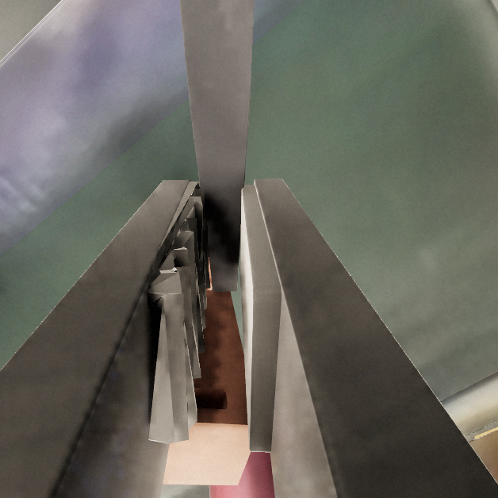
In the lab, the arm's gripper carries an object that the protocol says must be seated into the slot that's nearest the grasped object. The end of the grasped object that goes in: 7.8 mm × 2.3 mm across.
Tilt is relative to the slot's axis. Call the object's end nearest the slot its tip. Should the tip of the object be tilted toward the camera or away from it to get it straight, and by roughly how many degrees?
Toward the camera, 16.3°
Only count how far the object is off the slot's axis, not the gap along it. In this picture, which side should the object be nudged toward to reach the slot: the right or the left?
It should be nudged toward the left.
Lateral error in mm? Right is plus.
8.6 mm
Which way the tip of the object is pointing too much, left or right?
It points too much to the right.
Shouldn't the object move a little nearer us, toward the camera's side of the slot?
No
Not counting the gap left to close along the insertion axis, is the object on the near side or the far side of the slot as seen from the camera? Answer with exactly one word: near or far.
near
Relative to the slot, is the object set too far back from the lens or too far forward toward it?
Too far forward toward the lens, 1.0 mm.
